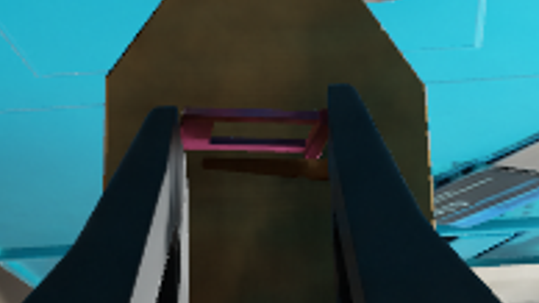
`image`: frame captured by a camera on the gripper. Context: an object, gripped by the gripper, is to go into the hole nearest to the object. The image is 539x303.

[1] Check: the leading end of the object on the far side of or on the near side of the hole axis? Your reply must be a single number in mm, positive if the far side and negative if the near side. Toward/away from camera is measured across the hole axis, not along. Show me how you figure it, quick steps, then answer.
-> Leading end at (247, 151), hole at (271, 169)
Gap along the axis ≈ 11.1 mm
Pushed straight in, it lands at (238, 176)
Its miss has a component of 18.4 px to the near side
Scale that way ≈ 6.73 px/mm
Offset = 18.4 / 6.73 = 2.7 mm
Answer: -2.7
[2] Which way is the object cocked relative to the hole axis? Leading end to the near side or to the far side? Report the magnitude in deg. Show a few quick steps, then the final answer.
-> If it were straight, the object would be seen about 20° from end-on
It's seen about 21° from end-on
Its tail end leans 21 - 20 = 1° to the far side, so its leading end points to the near side
Answer: 1° to the near side
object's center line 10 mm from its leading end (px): (257, 124)
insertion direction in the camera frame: [-0.16, 0.30, 0.94]
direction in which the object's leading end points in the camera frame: [-0.17, 0.31, 0.94]
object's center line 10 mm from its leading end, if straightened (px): (256, 125)
